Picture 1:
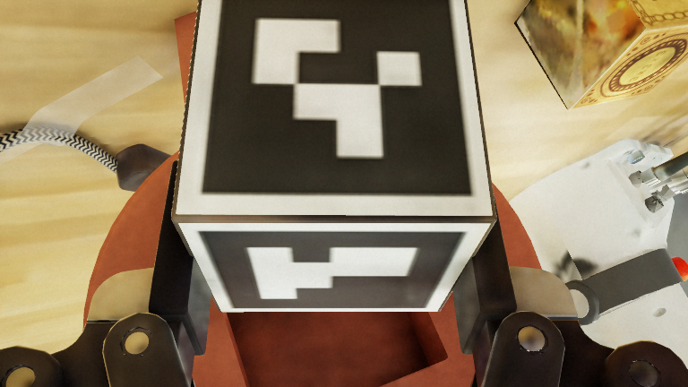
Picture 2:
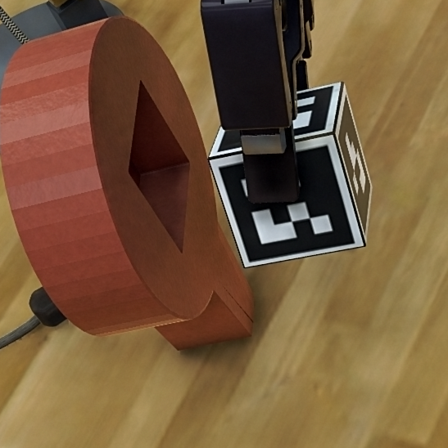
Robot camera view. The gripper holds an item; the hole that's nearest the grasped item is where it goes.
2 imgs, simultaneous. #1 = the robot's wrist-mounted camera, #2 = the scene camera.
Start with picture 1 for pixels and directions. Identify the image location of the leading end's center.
[330, 211]
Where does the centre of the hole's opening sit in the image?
[322, 302]
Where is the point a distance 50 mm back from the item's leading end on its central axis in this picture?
[334, 105]
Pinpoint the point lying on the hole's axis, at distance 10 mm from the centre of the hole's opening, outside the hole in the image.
[323, 293]
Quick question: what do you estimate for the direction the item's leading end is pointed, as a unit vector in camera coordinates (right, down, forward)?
[-0.04, 0.45, 0.89]
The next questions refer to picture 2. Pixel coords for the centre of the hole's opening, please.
[161, 167]
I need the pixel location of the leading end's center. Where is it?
[234, 186]
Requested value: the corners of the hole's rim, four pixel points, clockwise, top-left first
[140, 79], [190, 162], [182, 254], [128, 172]
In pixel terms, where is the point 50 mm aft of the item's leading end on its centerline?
[341, 164]
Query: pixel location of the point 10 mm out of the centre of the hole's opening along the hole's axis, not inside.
[181, 162]
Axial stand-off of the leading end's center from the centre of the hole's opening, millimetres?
30.4 mm
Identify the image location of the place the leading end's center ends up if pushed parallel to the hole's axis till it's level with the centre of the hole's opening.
[173, 200]
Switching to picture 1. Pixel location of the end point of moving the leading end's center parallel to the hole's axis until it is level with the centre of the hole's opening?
[326, 248]
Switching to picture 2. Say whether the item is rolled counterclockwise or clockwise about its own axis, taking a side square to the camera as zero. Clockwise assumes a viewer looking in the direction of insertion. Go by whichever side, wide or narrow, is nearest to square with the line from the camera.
counterclockwise
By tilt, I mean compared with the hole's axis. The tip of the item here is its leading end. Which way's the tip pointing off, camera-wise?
Toward the camera.
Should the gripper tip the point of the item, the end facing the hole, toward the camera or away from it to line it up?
Away from it
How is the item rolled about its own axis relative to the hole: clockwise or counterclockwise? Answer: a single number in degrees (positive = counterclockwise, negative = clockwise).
-21
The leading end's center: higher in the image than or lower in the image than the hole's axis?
lower
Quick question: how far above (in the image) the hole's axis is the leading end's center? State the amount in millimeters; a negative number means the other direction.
-16.4
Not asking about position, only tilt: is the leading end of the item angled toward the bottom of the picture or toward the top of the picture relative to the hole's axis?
up
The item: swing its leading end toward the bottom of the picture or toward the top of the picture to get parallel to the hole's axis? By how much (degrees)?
down, 2°
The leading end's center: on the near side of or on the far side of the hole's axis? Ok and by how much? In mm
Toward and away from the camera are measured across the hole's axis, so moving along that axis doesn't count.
far side, 5.8 mm
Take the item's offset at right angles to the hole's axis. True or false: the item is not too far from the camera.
False
